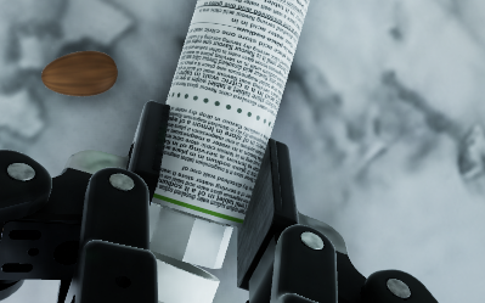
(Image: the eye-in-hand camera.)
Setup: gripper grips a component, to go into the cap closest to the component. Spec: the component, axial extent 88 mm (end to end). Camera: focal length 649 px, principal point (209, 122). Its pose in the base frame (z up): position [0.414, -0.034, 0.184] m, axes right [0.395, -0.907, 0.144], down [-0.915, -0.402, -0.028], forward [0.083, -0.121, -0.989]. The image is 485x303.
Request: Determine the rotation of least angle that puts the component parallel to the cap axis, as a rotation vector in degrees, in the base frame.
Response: [0, 0, -6]
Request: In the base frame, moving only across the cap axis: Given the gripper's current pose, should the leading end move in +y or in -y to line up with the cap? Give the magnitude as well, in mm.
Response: +y, 1.9 mm
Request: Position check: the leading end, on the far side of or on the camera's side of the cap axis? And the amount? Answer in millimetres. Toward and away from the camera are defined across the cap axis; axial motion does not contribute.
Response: Can't tell exactly from this view: probably between 5.0 mm to the camera's side and 9.0 mm to the far side. A closer look or another angle would help.
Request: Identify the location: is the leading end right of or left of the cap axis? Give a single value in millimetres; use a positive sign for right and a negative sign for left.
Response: 1.8
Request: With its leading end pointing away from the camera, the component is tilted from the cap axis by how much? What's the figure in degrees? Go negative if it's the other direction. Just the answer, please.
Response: 1
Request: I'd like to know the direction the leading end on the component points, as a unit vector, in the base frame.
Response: [-0.99, -0.11, 0.04]
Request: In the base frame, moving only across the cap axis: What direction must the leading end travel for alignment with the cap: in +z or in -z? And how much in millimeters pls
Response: +z, 0.4 mm
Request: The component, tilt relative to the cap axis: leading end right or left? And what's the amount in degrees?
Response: right, 6 deg
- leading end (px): (177, 255)
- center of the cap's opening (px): (168, 258)
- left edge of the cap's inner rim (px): (123, 239)
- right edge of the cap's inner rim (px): (213, 278)
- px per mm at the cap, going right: 3.9
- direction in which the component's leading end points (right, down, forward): [-0.29, 0.95, -0.11]
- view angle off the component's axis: 84 deg
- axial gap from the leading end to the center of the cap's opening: 1.6 mm
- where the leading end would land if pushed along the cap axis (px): (175, 261)
